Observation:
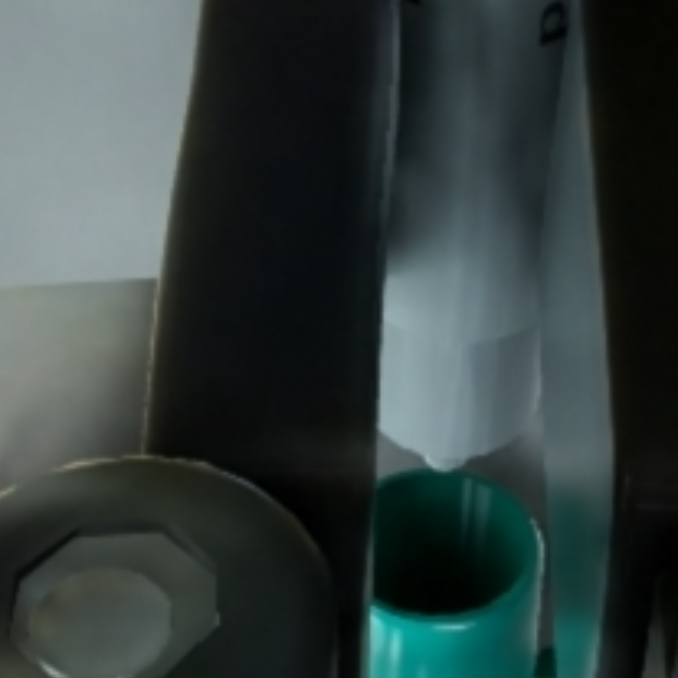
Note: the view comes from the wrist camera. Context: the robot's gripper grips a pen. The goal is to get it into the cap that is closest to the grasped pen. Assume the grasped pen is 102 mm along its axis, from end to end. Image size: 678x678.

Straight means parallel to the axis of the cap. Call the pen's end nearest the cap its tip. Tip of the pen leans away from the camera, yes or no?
Yes
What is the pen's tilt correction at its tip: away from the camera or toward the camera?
The tip needs 9° toward the camera.
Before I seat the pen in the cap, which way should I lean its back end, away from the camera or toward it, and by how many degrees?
Away from the camera, by 9 degrees.
